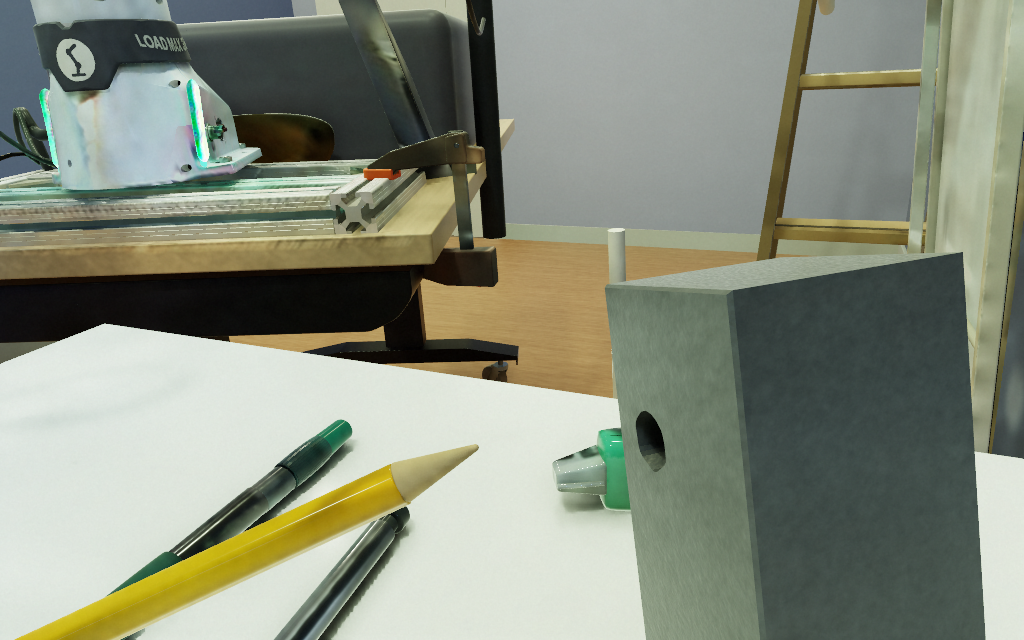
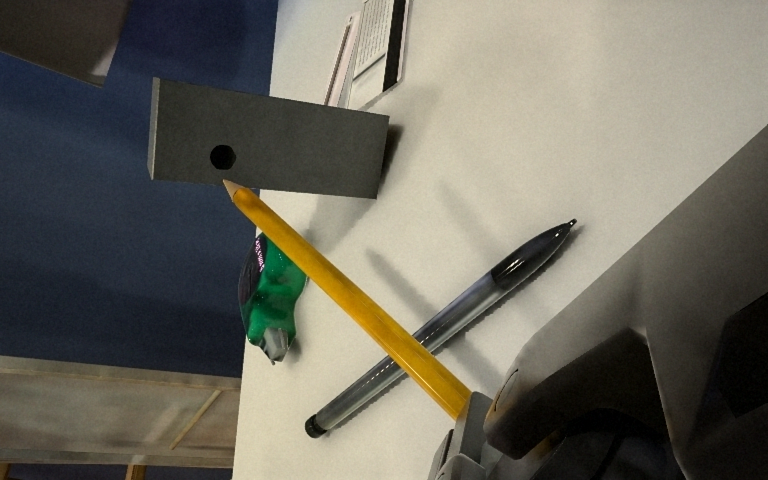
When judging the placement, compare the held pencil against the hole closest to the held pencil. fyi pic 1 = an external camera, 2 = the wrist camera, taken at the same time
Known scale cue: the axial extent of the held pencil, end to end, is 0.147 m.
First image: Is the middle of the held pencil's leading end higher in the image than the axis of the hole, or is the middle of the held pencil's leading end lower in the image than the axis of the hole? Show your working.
Leading end at [478, 446], hole at [650, 441]
Gap along the axis ≈ 27.6 mm
Pushed straight in, it lands at [634, 413]
Its miss has a component of 30.8 px toward the top of the picture
Scale that way ≈ 6.07 px/mm
Offset = 30.8 / 6.07 = 5.1 mm
So: Higher
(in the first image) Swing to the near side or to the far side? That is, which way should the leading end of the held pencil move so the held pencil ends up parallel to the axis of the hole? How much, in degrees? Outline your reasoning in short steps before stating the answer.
If it were straight, the held pencil would be seen about 80° from end-on
It's seen about 98° from end-on
Its tail end leans 98 - 80 = 18° to the far side, so its leading end points to the near side
So: Far side, 18°
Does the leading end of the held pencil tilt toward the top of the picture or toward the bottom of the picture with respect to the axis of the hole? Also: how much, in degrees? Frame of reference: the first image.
Up, 13°
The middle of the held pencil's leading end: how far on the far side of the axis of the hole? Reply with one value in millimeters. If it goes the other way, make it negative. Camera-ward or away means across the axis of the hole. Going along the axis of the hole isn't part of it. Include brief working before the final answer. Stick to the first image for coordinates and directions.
Leading end at [478, 446], hole at [650, 441]
Gap along the axis ≈ 27.6 mm
Pushed straight in, it lands at [634, 413]
Its miss has a component of 8.4 px to the far side
Scale that way ≈ 2.43 px/mm
Offset = 8.4 / 2.43 = 3.5 mm
So: 3.5
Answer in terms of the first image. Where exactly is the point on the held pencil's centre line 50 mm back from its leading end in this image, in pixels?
[200, 576]
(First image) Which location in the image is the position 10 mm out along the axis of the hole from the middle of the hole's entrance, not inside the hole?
[594, 453]
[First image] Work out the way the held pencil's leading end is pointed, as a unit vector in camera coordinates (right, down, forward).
[0.90, -0.43, -0.02]
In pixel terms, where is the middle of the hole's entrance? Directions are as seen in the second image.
[223, 157]
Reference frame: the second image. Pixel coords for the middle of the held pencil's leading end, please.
[223, 180]
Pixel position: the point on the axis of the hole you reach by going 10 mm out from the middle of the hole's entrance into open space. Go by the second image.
[227, 160]
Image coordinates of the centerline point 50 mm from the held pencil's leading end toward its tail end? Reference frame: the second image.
[297, 249]
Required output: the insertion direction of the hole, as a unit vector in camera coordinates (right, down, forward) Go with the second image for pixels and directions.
[-0.42, -0.26, 0.87]
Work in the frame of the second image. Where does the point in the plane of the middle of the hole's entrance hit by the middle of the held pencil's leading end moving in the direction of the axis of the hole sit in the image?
[212, 168]
